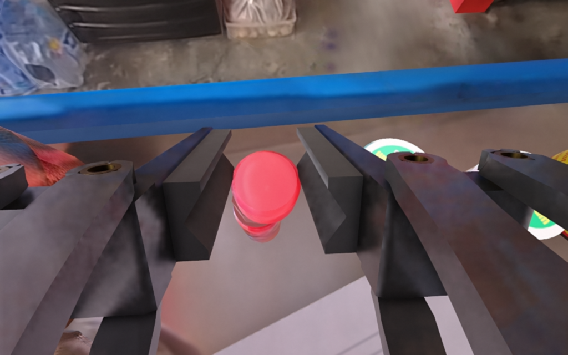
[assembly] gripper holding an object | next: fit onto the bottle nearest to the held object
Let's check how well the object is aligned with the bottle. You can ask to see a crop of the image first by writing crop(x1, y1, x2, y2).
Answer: crop(210, 130, 330, 250)
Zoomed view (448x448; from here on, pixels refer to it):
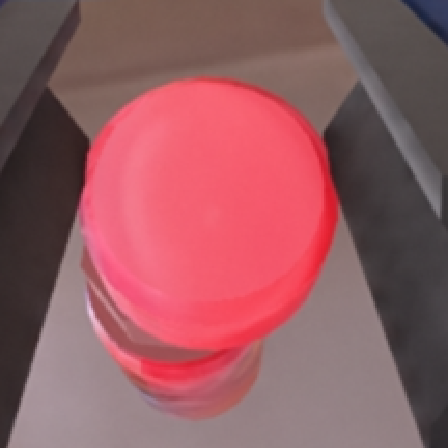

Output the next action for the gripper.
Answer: Move the object 0.006 m to the left and 0.003 m away from the viewer. Then push it straight on.

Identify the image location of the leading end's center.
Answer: (210, 235)

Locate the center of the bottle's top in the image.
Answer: (167, 242)

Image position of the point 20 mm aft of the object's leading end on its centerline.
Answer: (209, 186)

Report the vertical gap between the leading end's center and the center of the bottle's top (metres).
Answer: 0.009 m

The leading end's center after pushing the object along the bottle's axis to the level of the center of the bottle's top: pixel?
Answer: (212, 253)

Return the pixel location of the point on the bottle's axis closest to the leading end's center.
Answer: (163, 224)
